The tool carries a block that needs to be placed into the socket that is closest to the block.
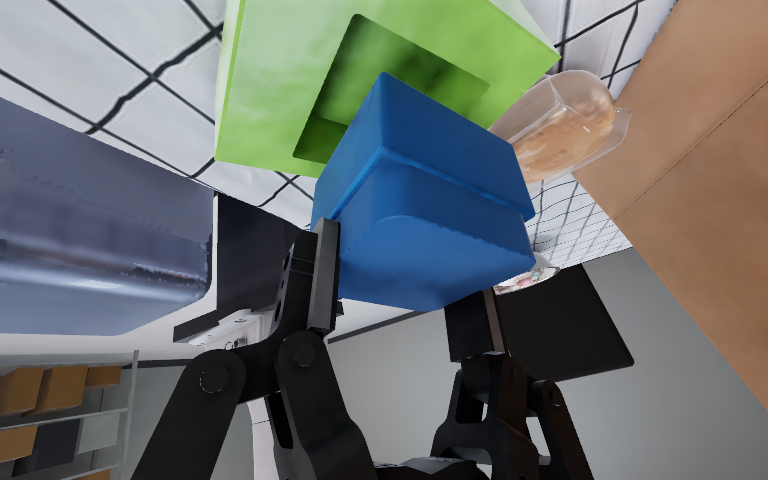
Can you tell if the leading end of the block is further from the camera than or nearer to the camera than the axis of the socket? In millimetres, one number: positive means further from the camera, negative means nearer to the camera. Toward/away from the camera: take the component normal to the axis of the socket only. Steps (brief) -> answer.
Leading end at (407, 164), socket at (387, 122)
Gap along the axis ≈ 16.7 mm
Pushed straight in, it lands at (398, 137)
Its miss has a component of 17.5 px further from the camera
Scale that way ≈ 1.6 px/mm
Offset = 17.5 / 1.6 = 10.9 mm
Final answer: 10.9

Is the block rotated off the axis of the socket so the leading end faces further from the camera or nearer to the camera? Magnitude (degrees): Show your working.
If it were straight, the block would be seen about 53° from end-on
It's seen about 46° from end-on
Its back end leans 53 - 46 = 7° nearer to the camera, so its leading end points further from the camera
Final answer: Further, 7°

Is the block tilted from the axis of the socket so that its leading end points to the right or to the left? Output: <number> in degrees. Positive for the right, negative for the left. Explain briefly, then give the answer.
Leading end at (407, 164)
50 mm back along its center line: (416, 266)
If it were straight, that would be at (441, 267)
The difference has a component of 22.9 px to the left
At about 2.73 px/mm, that's 22.9 / 2.73 = 8.4 mm
Its back end leans asin(8.4 / 50) = 10° that way, so its leading end points to the right
Final answer: 10
